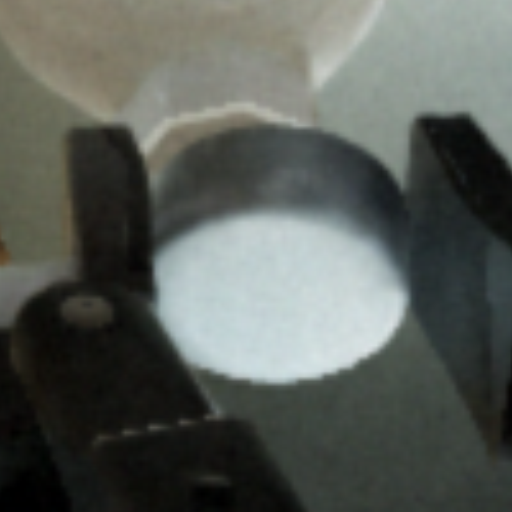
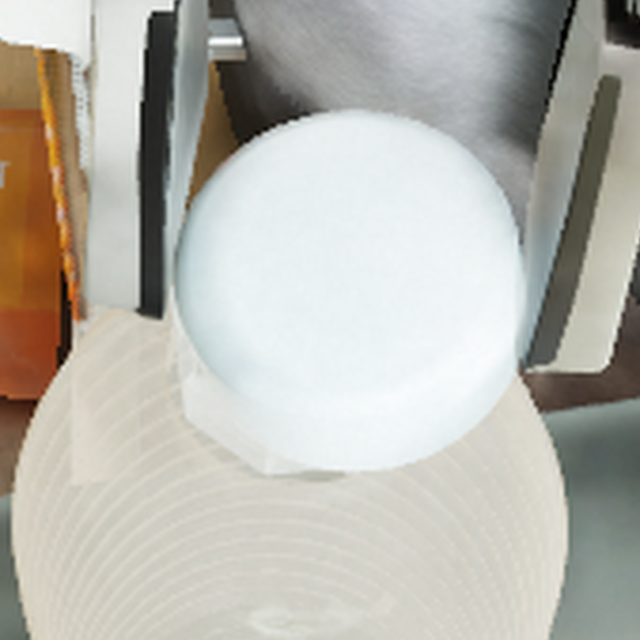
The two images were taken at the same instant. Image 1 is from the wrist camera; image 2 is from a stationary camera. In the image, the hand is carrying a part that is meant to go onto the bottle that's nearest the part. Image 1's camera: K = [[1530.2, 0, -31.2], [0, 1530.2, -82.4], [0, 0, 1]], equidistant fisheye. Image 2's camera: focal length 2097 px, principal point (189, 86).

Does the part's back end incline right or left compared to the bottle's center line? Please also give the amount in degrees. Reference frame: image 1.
11° left

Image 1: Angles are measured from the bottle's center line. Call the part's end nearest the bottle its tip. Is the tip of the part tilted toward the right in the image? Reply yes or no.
yes

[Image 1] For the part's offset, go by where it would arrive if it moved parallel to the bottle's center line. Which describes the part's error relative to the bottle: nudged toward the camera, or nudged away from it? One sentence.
It's nudged away from the camera.

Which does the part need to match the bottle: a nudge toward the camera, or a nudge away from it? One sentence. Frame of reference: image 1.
It needs a nudge toward the camera.
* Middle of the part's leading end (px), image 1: (276, 218)
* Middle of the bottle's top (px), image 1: (224, 179)
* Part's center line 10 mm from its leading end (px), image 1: (270, 283)
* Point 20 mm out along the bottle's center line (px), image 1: (245, 313)
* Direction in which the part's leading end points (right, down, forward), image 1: [0.20, -0.57, 0.79]
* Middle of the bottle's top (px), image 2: (299, 318)
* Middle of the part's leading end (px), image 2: (360, 318)
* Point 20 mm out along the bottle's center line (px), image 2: (308, 219)
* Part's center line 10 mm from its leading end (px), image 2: (344, 267)
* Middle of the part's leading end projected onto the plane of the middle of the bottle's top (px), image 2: (357, 340)
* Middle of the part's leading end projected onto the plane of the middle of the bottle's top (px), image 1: (270, 187)

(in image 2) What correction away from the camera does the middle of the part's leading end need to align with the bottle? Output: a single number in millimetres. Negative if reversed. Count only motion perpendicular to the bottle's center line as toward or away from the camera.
1.5

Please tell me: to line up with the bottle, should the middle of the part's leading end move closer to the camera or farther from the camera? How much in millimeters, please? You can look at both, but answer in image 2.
1.5 mm farther
